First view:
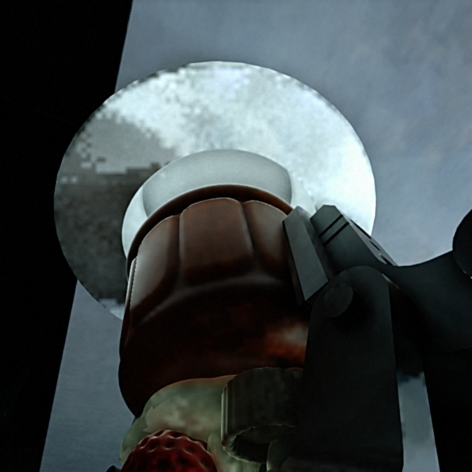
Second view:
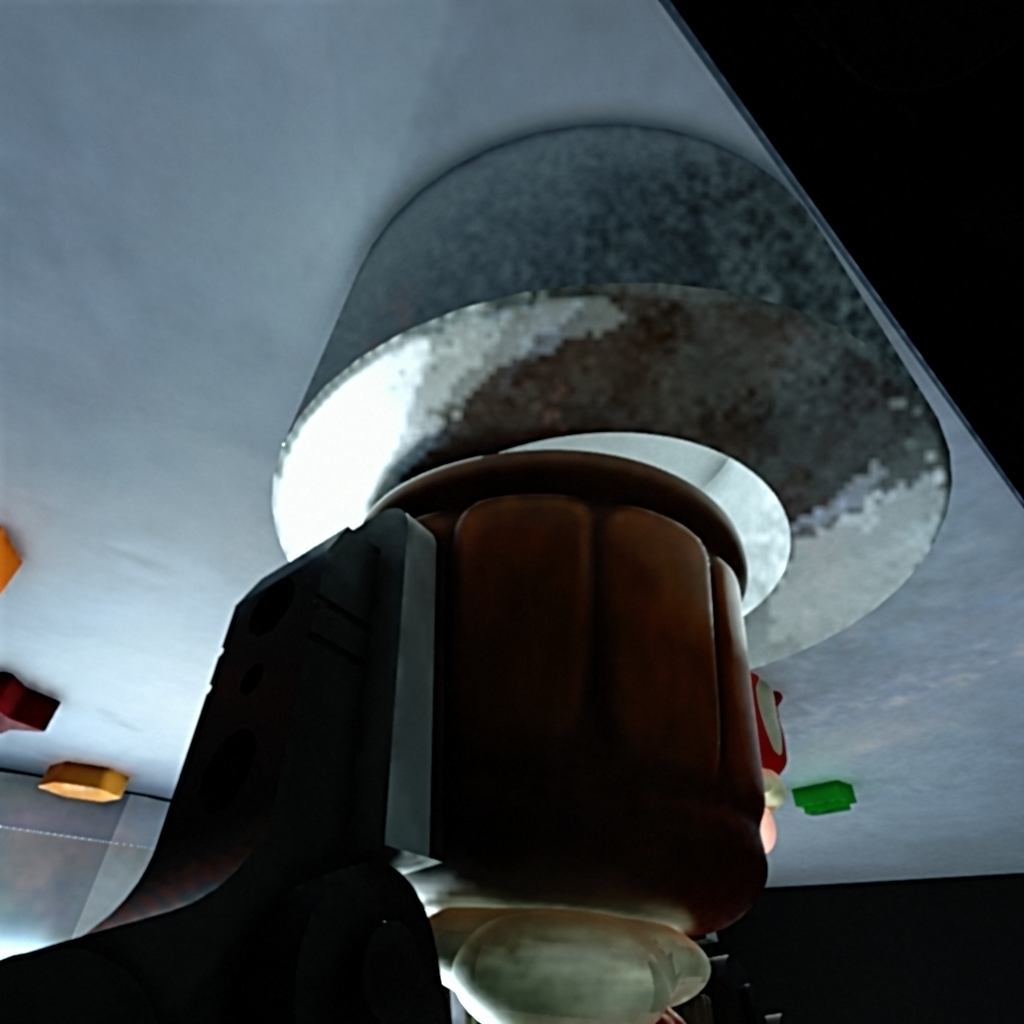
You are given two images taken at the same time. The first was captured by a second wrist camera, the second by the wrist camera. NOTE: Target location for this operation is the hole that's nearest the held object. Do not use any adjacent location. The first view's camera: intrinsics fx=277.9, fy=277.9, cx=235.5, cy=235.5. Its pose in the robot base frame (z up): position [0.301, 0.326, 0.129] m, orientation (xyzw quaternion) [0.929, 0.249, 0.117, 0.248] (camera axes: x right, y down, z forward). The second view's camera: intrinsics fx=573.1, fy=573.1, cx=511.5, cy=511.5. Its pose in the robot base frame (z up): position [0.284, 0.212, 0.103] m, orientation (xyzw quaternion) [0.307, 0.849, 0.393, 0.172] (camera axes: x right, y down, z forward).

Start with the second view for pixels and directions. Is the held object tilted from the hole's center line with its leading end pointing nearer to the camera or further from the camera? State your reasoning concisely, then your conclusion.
If it were straight, the held object would be seen about 57° from end-on
It's seen about 59° from end-on
Its rear end leans 59 - 57 = 2° further from the camera, so its leading end points nearer to the camera
Final answer: nearer

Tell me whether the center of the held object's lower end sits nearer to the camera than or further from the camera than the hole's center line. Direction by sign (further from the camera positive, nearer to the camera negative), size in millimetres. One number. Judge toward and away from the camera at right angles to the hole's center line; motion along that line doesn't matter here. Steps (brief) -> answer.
The second view: leading end at (548, 575), hole at (589, 574)
The first view: leading end at (223, 265), hole at (223, 244)
Let g be the gap along the axis, d the offset away from the second view's camera, and s the offset to the right in the second view
s ≈ -7.1 mm
In the second view it looks 0.0 mm out along the axis: 0.84 g + 0.55 d + 0.02 s = 0.0
In the first view it looks -0.6 mm across the axis (right is positive): 0.95 d - 0.32 s = -0.6
Solving: g = 2.1 mm, d = -3.0 mm
Final answer: -3.0

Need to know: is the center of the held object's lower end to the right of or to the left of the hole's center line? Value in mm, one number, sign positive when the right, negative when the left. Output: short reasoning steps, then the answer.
Leading end at (548, 575), hole at (589, 574)
Gap along the axis ≈ 2.2 mm
Pushed straight in, it lands at (548, 564)
Its miss has a component of 41.2 px to the left
Scale that way ≈ 5.81 px/mm
Offset = 41.2 / 5.81 = 7.1 mm
Final answer: -7.1

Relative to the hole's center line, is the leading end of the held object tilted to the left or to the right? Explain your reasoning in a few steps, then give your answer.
Leading end at (548, 575)
50 mm back along its center line: (533, 944)
If it were straight, that would be at (544, 945)
The difference has a component of 11.6 px to the left
At about 8.7 px/mm, that's 11.6 / 8.7 = 1.3 mm
Its rear end leans asin(1.3 / 50) = 1° that way, so its leading end points to the right
Final answer: right
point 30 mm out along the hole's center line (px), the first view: (229, 308)
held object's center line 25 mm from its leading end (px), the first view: (232, 320)
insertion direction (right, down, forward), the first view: [-0.09, -0.52, 0.85]
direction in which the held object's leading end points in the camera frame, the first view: [-0.13, -0.53, 0.84]
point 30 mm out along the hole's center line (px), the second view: (597, 753)
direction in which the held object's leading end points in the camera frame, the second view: [0.07, -0.79, 0.61]
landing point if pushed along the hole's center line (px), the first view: (223, 261)
